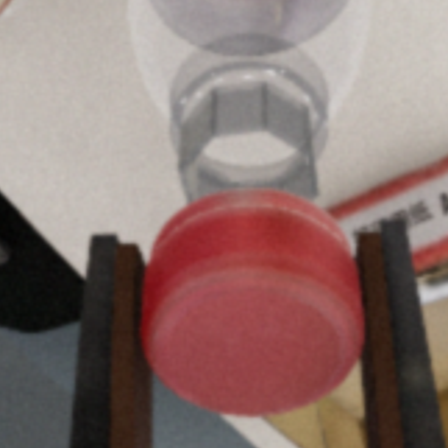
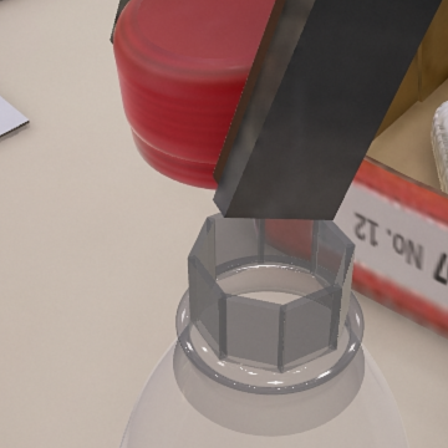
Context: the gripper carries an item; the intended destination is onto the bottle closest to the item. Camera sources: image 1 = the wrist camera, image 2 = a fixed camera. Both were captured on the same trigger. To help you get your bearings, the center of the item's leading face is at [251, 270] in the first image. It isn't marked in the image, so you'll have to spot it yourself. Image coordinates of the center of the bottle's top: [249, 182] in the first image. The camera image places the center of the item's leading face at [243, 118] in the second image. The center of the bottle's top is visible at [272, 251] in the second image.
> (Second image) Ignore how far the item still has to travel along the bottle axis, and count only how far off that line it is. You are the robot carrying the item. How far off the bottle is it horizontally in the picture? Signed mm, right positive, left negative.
-4.7 mm
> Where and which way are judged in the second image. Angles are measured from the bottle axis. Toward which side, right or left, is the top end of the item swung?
left
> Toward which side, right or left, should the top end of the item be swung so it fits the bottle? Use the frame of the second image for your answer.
right
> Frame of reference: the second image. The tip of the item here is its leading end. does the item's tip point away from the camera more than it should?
yes
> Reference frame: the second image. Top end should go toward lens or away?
away
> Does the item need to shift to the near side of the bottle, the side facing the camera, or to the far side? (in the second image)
far
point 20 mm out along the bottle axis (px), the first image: [249, 261]
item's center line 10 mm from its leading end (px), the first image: [252, 315]
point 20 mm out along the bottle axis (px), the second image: [275, 150]
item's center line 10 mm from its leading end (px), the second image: [236, 59]
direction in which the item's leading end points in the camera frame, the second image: [0.09, 0.72, 0.69]
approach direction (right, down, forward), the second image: [-0.01, 0.74, 0.67]
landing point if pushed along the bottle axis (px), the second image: [243, 257]
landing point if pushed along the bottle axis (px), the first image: [250, 161]
